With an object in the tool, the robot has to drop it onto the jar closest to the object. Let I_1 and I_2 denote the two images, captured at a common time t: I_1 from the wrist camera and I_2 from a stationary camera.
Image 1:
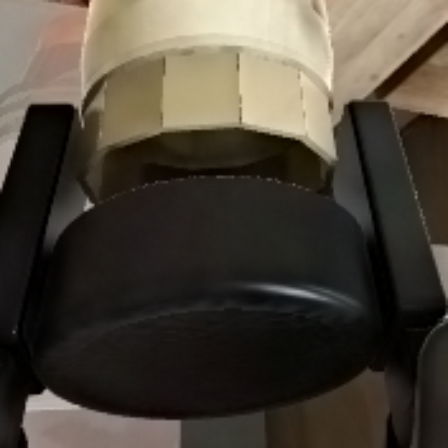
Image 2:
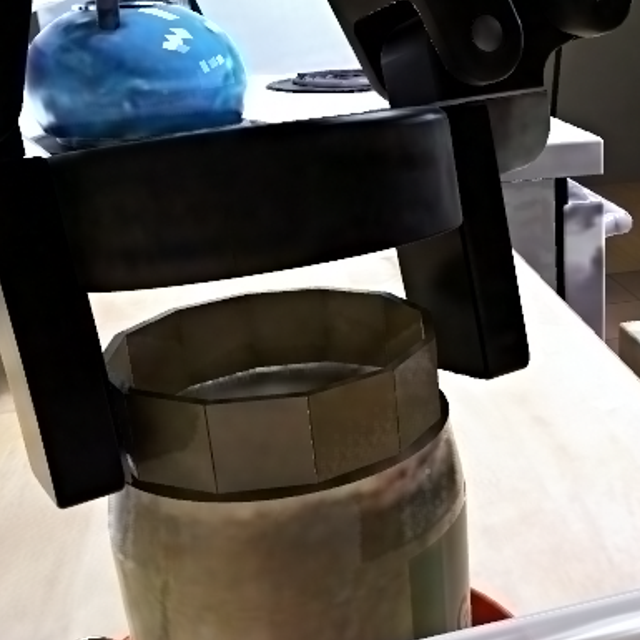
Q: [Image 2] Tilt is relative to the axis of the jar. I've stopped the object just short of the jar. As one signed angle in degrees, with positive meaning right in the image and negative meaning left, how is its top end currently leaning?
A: -4°
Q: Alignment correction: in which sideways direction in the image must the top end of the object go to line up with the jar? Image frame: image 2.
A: Right
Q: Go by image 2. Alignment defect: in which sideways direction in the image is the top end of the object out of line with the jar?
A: Left
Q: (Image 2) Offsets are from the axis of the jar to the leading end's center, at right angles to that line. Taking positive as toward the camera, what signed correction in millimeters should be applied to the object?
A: -2.1 mm
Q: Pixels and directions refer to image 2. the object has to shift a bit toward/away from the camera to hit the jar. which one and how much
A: away, 2.1 mm
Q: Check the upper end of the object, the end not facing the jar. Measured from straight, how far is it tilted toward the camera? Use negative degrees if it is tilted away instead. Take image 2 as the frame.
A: -8°
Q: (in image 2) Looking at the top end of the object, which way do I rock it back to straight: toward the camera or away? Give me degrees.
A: Toward the camera, 8°
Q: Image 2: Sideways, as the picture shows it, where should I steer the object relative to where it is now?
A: Further left
